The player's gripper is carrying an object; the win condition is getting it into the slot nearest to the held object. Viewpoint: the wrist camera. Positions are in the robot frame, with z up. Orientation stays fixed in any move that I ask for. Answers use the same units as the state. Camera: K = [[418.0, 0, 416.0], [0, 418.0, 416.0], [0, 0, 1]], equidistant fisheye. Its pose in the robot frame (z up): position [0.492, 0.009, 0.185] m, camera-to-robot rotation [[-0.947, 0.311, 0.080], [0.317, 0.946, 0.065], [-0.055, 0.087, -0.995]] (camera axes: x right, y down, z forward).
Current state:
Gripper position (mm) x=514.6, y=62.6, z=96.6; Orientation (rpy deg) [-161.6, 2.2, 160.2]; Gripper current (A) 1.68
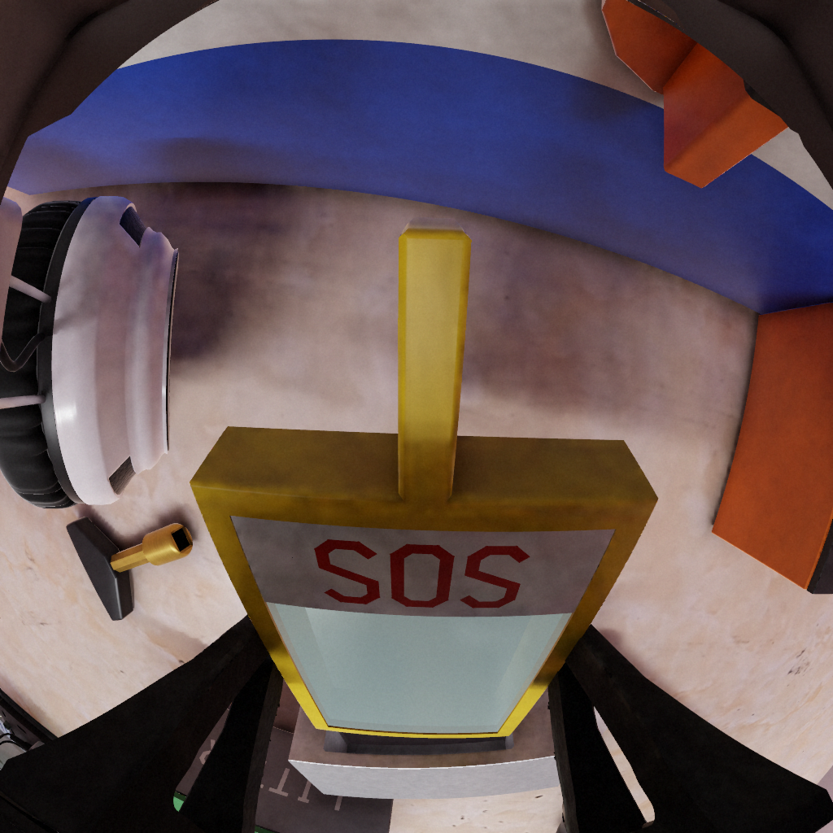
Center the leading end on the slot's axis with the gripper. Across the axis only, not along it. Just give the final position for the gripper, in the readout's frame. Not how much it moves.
x=514.5, y=63.4, z=98.7

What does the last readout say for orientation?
[-161.6, 2.2, 160.2]
